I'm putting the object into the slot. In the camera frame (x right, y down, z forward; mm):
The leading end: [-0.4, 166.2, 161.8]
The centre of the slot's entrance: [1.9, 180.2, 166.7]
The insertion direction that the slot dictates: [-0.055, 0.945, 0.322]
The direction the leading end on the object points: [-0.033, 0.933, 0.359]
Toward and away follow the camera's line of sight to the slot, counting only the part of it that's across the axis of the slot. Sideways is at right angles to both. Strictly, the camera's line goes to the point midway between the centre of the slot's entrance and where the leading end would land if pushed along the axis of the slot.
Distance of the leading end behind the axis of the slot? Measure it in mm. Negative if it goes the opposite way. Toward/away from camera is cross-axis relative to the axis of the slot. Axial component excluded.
-0.6

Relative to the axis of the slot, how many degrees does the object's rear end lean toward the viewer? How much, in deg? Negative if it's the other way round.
2

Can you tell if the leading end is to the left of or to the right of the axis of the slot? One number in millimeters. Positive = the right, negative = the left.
-3.1

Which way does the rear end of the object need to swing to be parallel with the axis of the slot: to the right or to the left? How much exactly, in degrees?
Right, 1°
